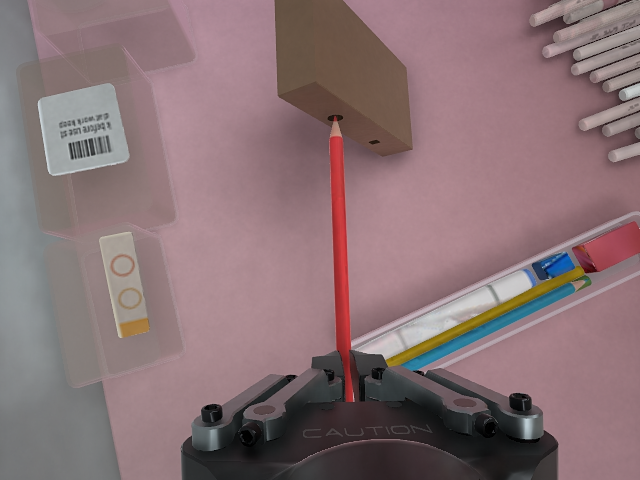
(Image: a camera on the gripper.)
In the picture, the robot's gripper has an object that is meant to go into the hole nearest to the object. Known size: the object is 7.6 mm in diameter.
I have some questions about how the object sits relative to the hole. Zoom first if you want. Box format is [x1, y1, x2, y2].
[280, 70, 380, 170]
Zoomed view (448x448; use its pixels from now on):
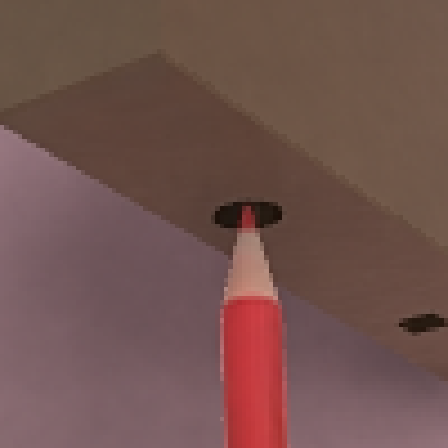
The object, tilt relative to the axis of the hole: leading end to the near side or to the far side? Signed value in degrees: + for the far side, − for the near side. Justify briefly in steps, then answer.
If it were straight, the object would be seen about 66° from end-on
It's seen about 64° from end-on
Its tail end leans 66 - 64 = 2° to the near side, so its leading end points to the far side
Final answer: 2
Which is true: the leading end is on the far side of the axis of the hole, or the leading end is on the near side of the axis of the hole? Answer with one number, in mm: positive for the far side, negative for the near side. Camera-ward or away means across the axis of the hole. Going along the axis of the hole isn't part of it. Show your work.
Leading end at (247, 207), hole at (247, 215)
Gap along the axis ≈ 1.9 mm
Pushed straight in, it lands at (246, 192)
Its miss has a component of 22.5 px to the near side
Scale that way ≈ 3.37 px/mm
Offset = 22.5 / 3.37 = 6.7 mm
Final answer: -6.7
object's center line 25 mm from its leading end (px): (254, 400)
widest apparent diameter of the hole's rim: 71 px
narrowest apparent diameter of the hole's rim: 30 px
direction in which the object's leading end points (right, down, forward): [-0.03, -0.98, 0.19]
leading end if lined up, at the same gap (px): (248, 229)
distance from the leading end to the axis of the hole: 6.7 mm
